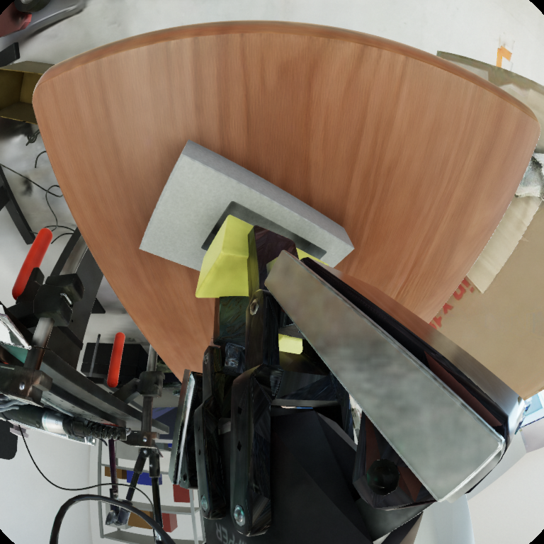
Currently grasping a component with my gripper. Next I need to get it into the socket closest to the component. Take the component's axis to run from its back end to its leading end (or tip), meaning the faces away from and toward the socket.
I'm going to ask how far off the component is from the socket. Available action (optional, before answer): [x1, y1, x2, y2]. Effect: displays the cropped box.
[170, 90, 410, 330]
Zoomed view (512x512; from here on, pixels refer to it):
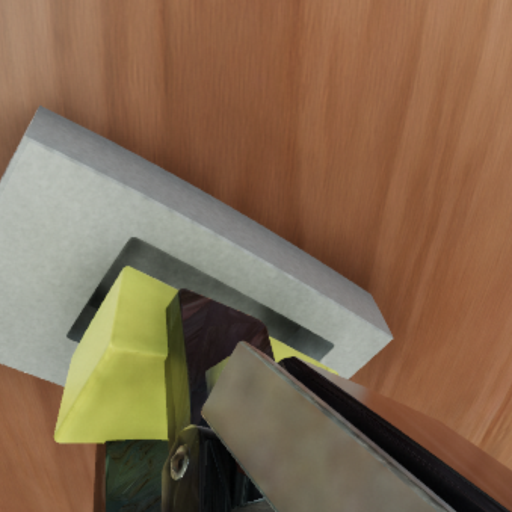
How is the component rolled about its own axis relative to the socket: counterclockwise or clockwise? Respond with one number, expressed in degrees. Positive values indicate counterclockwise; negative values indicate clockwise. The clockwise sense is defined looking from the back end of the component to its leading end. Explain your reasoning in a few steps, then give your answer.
Across its leading end, its midline runs from x=96, y=311 to x=306, y=404
Matched to the socket, that would run from x=99, y=306 to x=301, y=408
So it's rolled about 3° counterclockwise
Answer: 3
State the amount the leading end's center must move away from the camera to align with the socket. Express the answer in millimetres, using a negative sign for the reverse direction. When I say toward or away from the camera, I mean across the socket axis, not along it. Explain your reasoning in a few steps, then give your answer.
Leading end at x=209, y=361, socket at x=207, y=339
Gap along the axis ≈ 8.8 mm
Pushed straight in, it lands at x=205, y=337
Its miss has a component of 2.2 px towards the camera
Scale that way ≈ 2.95 px/mm
Offset = 2.2 / 2.95 = 0.7 mm
Answer: 0.7
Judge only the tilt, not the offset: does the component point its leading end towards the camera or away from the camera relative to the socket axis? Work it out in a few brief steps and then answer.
Leading end at x=209, y=361
10 mm back along its center line: x=211, y=391
If it were straight, that would be at x=215, y=392
The difference has a component of 1.6 px towards the camera
At about 2.96 px/mm, that's 1.6 / 2.96 = 0.5 mm
Its back end leans asin(0.5 / 10) = 3° that way, so its leading end points away from the camera
Answer: Away
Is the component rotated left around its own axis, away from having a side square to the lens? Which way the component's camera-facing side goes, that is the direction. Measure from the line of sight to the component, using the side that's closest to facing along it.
No
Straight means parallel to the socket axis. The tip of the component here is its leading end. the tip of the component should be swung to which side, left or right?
left
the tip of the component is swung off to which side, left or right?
right
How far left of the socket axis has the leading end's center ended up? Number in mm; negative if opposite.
0.4
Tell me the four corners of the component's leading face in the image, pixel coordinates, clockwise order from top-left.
x=125, y=262, x=342, y=368, x=272, y=436, x=71, y=354
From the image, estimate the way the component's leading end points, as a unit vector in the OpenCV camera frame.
[-0.04, -0.70, 0.71]
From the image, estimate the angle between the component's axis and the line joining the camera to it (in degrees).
42 degrees
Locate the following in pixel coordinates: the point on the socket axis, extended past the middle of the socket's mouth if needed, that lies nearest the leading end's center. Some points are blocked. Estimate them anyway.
x=211, y=363
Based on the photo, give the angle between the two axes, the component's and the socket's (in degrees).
6 degrees
